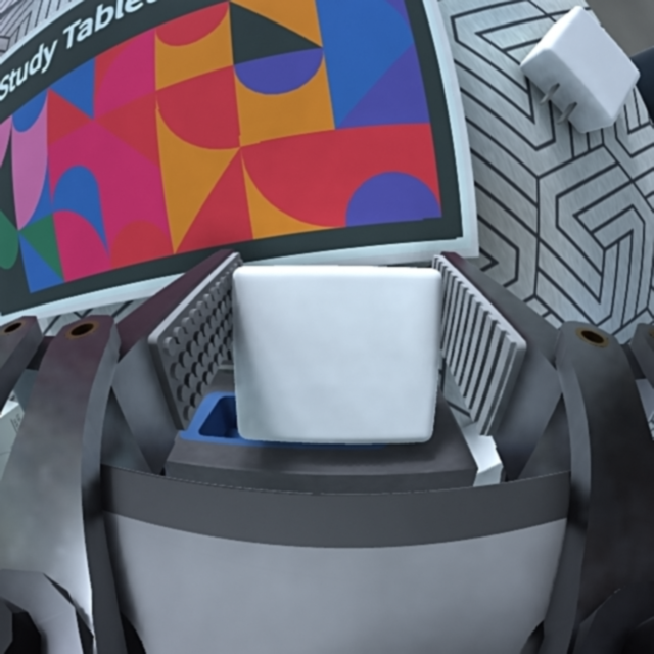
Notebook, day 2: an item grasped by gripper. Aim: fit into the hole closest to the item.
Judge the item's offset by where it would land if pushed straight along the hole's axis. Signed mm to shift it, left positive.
17.2 mm
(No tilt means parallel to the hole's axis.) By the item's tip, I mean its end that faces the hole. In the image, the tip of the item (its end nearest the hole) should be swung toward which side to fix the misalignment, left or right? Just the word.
right
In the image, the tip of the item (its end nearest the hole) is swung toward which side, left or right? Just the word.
left
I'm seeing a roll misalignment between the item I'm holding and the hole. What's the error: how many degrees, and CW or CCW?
2° CCW
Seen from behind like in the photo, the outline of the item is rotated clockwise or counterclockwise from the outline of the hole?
counterclockwise
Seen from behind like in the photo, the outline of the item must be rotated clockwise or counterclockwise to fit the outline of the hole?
clockwise
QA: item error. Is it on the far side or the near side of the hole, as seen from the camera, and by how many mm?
Near side, 17.6 mm
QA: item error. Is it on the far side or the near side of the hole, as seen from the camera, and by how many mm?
Near side, 17.6 mm
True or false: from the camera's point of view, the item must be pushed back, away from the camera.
True
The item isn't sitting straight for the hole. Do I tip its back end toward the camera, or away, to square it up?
Toward
